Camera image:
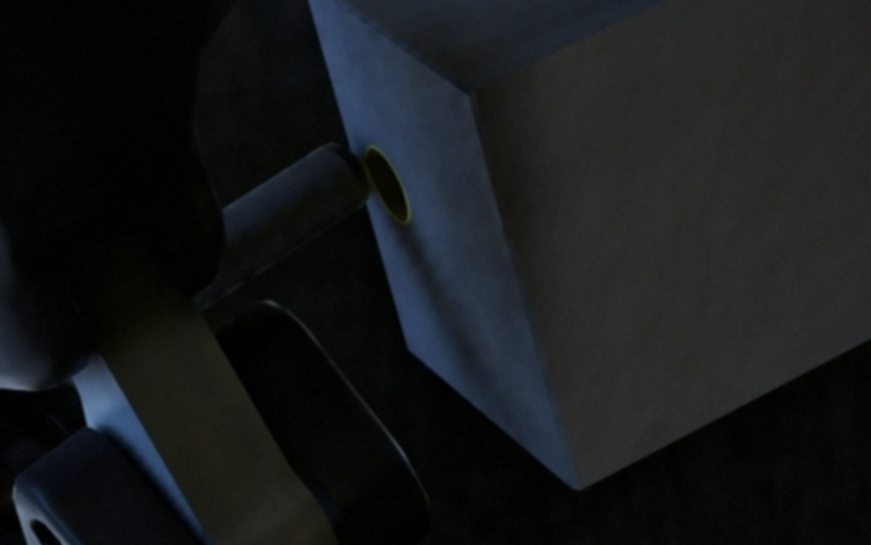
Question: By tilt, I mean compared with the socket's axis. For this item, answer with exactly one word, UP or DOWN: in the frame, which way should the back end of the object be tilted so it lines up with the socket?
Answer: UP
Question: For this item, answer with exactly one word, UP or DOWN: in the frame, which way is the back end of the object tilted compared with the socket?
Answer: DOWN
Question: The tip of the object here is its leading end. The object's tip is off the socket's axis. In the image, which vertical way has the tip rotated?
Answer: Up
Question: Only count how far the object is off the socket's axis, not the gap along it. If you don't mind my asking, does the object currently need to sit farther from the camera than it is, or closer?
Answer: closer
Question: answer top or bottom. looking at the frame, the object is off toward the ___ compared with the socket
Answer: top
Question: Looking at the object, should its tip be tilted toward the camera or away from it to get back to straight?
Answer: toward
